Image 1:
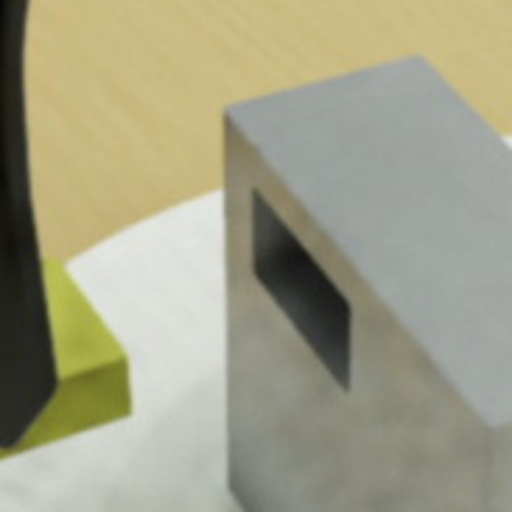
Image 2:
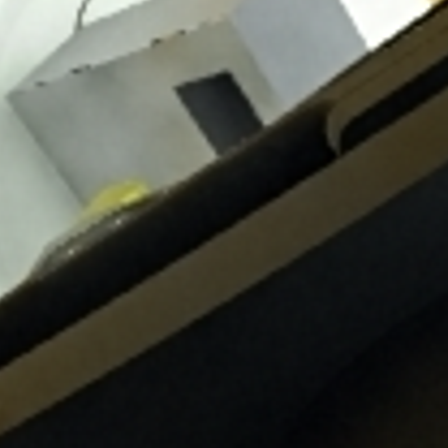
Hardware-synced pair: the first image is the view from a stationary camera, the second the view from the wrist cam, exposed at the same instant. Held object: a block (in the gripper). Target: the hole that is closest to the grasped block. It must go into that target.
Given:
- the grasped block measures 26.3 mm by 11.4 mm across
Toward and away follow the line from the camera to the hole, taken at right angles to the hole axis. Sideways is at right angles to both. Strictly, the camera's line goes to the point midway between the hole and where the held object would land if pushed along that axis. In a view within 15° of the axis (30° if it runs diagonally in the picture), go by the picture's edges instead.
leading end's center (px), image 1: (94, 333)
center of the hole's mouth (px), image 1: (299, 288)
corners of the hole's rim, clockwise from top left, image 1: (252, 184), (351, 305), (349, 397), (252, 272)
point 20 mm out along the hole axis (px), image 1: (174, 324)
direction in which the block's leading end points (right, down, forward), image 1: [0.93, -0.26, 0.25]
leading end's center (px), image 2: (162, 237)
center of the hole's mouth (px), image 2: (239, 140)
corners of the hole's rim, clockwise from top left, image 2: (172, 87), (229, 69), (307, 194), (248, 204)
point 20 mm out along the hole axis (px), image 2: (190, 200)
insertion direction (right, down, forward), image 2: [0.55, -0.59, 0.59]
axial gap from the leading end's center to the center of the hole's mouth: 32.2 mm
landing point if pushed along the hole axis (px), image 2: (245, 136)
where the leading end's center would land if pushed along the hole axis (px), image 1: (297, 274)

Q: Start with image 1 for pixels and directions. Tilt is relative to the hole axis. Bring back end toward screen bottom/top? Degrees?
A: Toward screen top, 2°

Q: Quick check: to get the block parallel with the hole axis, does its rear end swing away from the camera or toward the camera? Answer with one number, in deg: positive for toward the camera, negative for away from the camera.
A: +1

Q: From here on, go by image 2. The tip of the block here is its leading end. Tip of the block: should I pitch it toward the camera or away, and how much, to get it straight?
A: Away, 2°

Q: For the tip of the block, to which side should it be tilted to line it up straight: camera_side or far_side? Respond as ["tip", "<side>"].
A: ["tip", "far_side"]
